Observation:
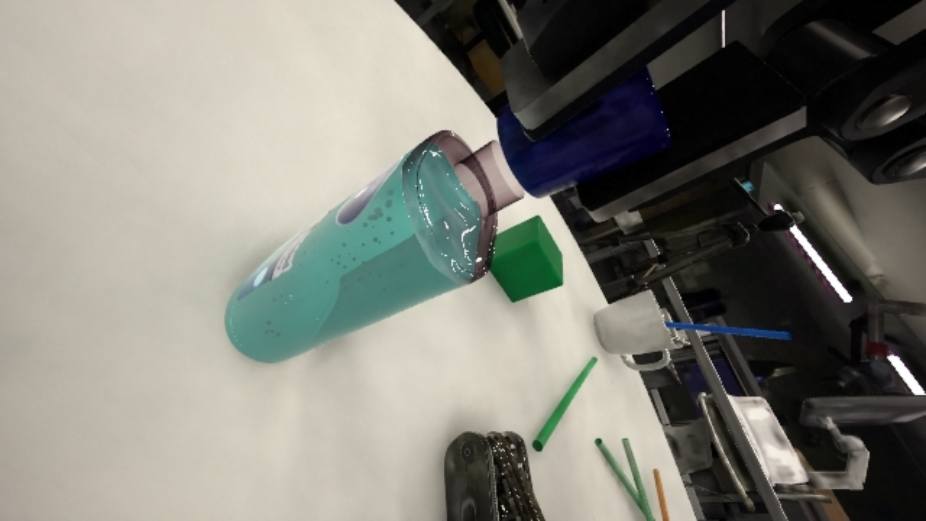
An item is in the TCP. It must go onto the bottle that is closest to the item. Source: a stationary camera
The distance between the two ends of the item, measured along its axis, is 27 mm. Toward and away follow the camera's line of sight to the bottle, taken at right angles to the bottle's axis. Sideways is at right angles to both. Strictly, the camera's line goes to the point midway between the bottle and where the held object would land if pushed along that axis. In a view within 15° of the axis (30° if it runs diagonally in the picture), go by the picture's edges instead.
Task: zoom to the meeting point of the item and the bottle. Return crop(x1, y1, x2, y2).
crop(370, 10, 710, 350)
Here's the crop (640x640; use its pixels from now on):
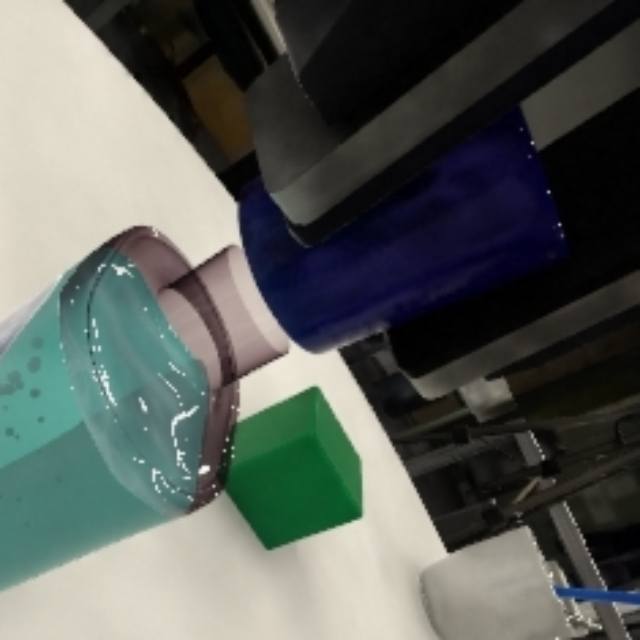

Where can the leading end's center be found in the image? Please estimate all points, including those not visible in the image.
(288, 270)

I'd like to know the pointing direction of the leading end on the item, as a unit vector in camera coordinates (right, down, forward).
[-0.76, 0.26, 0.60]

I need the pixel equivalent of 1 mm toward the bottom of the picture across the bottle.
7.7

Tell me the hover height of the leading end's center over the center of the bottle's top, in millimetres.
15 mm

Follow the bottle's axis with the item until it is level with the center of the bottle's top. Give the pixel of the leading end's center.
(190, 328)

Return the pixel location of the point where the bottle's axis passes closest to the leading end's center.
(291, 281)

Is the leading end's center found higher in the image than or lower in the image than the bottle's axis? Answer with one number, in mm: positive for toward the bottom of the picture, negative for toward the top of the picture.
-1

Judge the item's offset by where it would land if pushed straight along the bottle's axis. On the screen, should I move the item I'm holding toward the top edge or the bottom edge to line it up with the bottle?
bottom

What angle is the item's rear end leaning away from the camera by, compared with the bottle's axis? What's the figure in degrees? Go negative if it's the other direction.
-9

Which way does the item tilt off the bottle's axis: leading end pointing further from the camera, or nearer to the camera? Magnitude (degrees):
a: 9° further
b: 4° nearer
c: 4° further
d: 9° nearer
a

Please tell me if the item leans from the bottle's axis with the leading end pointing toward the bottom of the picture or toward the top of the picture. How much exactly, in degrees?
Up, 3°

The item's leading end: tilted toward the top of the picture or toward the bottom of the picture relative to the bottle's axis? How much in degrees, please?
Up, 3°

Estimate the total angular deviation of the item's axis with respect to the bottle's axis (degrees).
10°
